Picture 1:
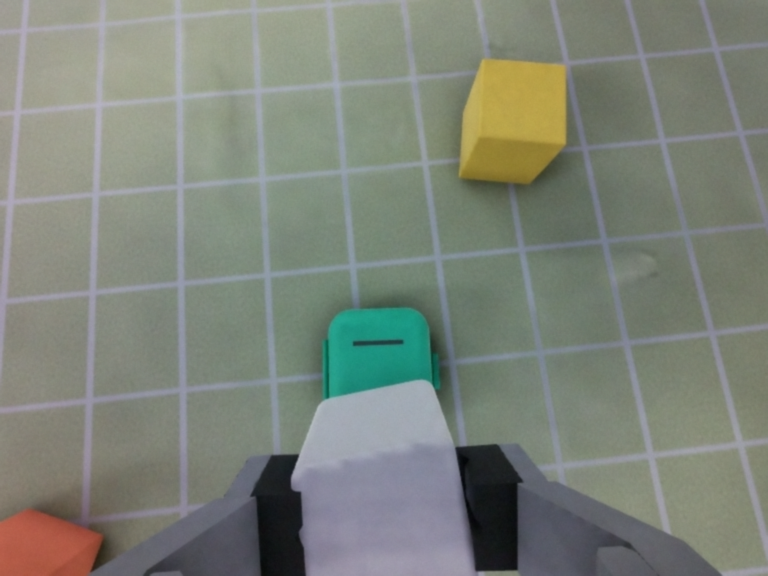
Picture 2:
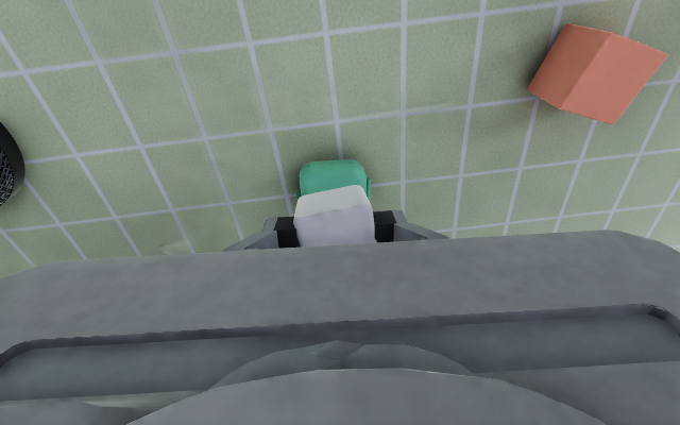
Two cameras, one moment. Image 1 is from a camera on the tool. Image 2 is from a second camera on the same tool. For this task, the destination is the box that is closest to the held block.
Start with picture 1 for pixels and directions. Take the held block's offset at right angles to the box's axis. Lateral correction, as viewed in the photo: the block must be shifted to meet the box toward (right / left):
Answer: Left

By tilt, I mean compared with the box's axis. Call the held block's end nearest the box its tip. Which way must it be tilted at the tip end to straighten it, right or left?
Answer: right

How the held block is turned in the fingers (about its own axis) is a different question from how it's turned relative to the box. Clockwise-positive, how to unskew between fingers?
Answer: +8.7°

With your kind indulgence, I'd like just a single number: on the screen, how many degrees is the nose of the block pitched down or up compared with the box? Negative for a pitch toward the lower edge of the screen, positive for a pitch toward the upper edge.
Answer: +11.2°

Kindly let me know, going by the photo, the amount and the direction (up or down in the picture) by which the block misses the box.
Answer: Down, 16 mm

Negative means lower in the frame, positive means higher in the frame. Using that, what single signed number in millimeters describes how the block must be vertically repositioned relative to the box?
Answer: +16 mm

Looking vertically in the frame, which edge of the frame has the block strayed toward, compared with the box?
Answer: The bottom edge

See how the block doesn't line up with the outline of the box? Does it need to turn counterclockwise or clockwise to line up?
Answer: clockwise
